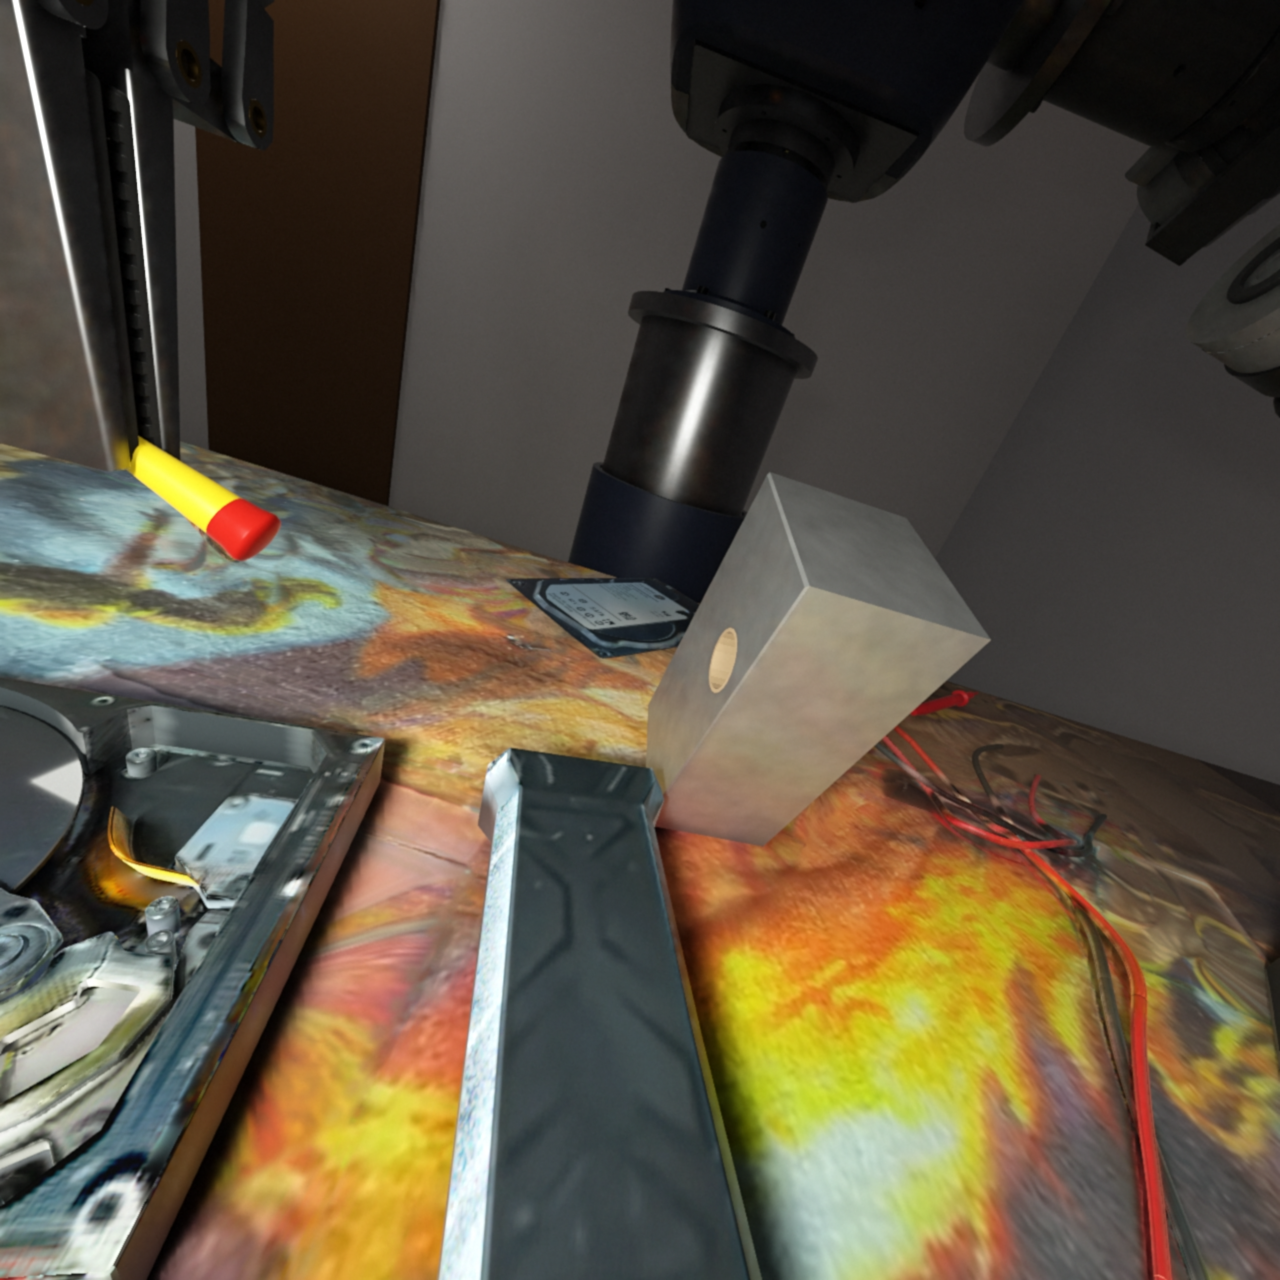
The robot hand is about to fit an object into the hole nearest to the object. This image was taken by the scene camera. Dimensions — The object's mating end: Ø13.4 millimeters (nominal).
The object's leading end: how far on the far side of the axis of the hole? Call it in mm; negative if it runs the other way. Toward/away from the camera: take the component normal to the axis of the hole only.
-0.4

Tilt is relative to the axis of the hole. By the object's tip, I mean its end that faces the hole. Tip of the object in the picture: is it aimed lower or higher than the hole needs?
lower

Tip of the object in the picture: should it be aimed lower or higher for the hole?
higher

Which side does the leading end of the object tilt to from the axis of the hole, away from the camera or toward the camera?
Away
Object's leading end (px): (263, 542)
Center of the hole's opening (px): (722, 660)
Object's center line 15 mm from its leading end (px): (199, 497)
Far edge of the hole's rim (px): (712, 657)
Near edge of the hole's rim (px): (732, 662)
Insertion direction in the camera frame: [0.95, 0.25, 0.18]
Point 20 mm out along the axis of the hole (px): (653, 642)
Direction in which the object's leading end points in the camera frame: [0.72, 0.61, 0.33]
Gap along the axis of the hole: 116.3 mm
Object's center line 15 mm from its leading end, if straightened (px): (192, 524)
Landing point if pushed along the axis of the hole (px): (722, 660)
